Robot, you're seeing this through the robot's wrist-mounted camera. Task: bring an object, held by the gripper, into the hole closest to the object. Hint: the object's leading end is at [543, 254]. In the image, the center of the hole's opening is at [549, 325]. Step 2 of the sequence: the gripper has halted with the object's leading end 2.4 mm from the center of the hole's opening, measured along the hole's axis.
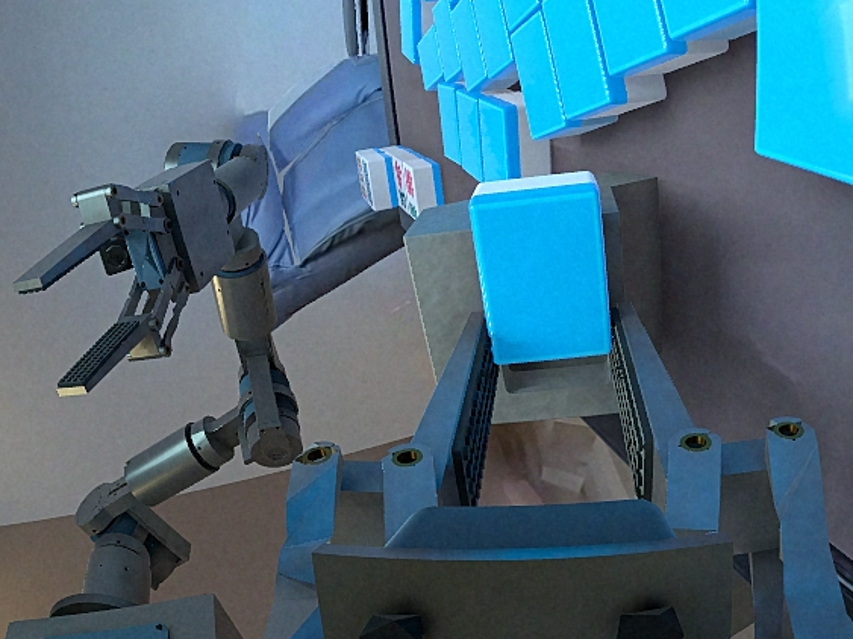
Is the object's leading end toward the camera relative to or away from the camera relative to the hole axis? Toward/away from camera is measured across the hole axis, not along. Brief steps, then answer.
Leading end at [543, 254], hole at [549, 325]
Gap along the axis ≈ 2.4 mm
Pushed straight in, it lands at [543, 252]
Its miss has a component of 73.1 px toward the camera
Scale that way ≈ 2.76 px/mm
Offset = 73.1 / 2.76 = 26.5 mm
Final answer: Toward
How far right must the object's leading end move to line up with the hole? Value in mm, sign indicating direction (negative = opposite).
3.2
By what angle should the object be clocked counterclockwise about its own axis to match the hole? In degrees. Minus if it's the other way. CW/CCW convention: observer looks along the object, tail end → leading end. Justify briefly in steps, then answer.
Across its leading end, its midline runs from [486, 260] to [600, 248]
Matched to the hole, that would run from [486, 261] to [600, 247]
So it's rolled about 1° clockwise
Final answer: 1
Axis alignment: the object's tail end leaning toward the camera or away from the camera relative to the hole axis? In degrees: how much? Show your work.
Leading end at [543, 254]
20 mm back along its center line: [543, 276]
If it were straight, that would be at [541, 279]
The difference has a component of 2.2 px toward the camera
At about 3.19 px/mm, that's 2.2 / 3.19 = 0.7 mm
Its tail end leans asin(0.7 / 20) = 2° that way, so its leading end points away from the camera
Final answer: Toward, 2°
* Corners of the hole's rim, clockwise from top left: [482, 259], [598, 246], [611, 384], [506, 394]
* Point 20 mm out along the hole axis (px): [549, 354]
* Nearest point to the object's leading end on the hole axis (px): [549, 328]
